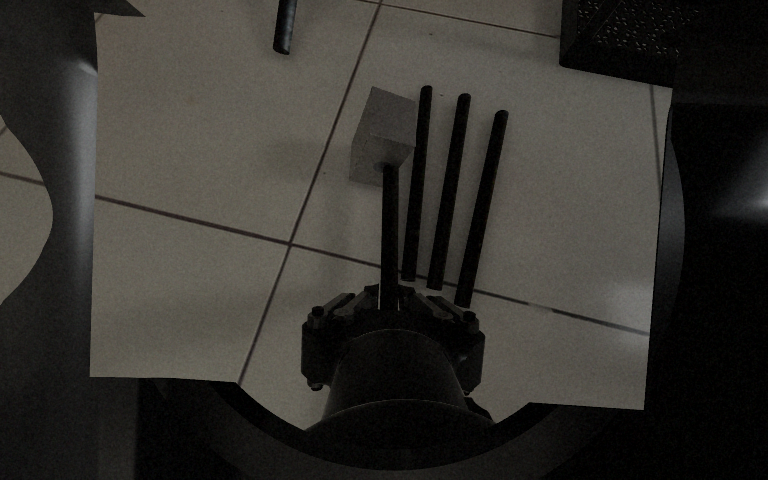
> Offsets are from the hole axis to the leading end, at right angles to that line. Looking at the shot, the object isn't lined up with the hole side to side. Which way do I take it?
Left
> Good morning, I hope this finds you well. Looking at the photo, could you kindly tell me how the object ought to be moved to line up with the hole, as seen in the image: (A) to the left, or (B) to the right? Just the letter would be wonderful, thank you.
A
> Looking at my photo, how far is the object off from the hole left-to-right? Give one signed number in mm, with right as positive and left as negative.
+9.3 mm
